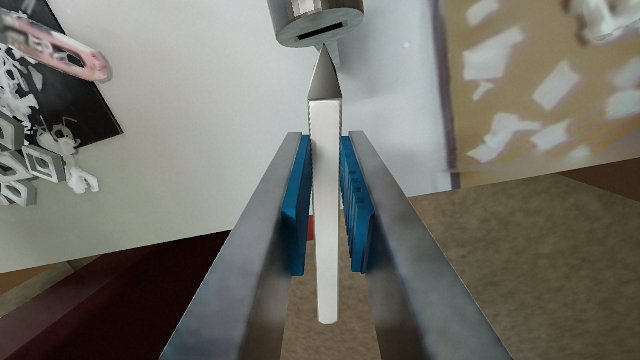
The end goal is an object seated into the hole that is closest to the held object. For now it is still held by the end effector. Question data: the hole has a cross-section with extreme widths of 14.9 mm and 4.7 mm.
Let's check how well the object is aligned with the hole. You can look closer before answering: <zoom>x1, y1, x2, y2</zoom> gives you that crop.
<zoom>200, 0, 440, 240</zoom>
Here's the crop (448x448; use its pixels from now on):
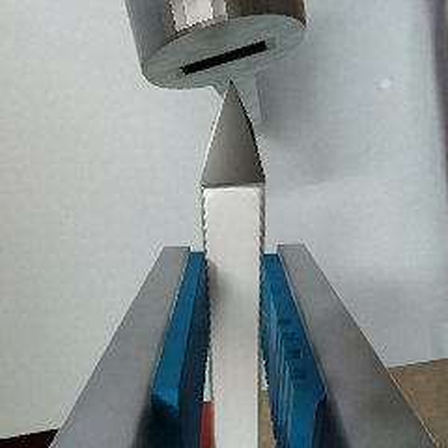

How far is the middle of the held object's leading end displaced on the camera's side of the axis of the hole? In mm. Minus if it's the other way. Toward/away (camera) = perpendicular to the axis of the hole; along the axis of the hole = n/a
0.1

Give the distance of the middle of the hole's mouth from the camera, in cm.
8.0 cm

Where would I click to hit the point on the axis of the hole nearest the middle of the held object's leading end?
(227, 79)

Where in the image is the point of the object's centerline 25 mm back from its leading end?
(233, 225)

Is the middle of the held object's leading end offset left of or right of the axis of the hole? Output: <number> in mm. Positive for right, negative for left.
0.8

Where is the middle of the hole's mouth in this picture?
(223, 58)

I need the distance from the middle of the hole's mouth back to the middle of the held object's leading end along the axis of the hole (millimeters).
3.2

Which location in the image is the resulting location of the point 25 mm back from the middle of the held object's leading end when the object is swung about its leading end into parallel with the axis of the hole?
(256, 223)

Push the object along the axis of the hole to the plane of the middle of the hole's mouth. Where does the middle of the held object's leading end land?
(227, 57)

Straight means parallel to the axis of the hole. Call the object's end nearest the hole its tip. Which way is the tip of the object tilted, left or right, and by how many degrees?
Right, 11 degrees

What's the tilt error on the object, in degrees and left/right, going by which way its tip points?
11° right

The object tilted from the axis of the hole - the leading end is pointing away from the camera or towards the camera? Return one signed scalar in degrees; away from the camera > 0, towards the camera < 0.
-3

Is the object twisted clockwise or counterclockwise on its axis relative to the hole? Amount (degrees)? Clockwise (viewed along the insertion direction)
8° clockwise

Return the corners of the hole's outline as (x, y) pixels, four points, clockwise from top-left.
(179, 67), (265, 40), (266, 50), (185, 75)

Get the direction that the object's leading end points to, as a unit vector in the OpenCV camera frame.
[-0.03, -0.92, -0.40]

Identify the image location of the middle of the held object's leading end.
(231, 78)
